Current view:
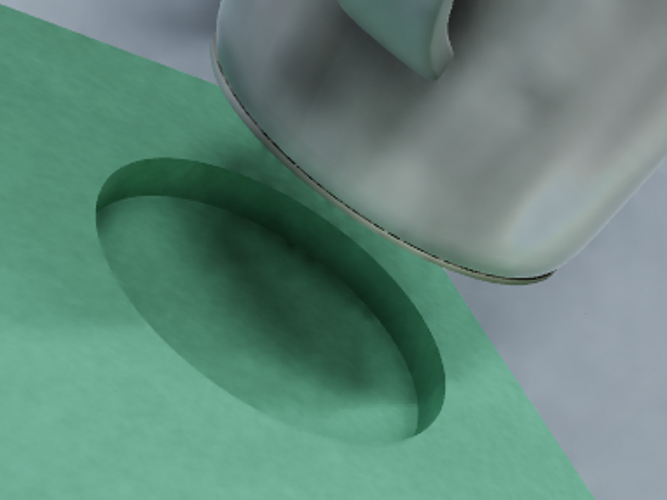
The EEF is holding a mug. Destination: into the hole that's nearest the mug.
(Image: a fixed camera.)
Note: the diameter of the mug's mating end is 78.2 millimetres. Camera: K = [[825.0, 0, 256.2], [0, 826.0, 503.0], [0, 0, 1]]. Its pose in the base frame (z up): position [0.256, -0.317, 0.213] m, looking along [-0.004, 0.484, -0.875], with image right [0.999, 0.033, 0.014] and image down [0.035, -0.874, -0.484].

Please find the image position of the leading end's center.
[393, 149]
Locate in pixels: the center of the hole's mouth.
[285, 290]
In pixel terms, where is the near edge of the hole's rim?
[219, 386]
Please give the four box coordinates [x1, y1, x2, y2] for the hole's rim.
[95, 158, 445, 443]
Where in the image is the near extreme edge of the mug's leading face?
[349, 218]
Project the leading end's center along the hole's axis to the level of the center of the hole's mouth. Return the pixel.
[300, 286]
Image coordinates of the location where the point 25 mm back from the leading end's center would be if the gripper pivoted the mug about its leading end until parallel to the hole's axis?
[481, 20]
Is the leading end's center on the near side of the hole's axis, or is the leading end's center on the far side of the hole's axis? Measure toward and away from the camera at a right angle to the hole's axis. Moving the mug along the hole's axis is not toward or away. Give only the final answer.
far side
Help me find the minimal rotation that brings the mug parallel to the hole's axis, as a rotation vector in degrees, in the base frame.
[0, 2, -1]
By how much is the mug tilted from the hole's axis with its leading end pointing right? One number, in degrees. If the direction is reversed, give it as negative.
2
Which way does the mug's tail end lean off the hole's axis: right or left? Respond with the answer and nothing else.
left
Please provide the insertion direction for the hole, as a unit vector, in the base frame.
[-0.46, -0.22, -0.86]
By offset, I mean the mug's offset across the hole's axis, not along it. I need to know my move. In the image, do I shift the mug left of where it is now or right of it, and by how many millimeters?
Left of it, 2 mm
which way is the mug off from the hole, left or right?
right
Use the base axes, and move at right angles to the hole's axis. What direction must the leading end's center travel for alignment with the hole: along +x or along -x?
-x
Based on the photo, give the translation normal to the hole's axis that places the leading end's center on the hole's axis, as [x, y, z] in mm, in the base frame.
[-3.3, -3.6, 2.7]
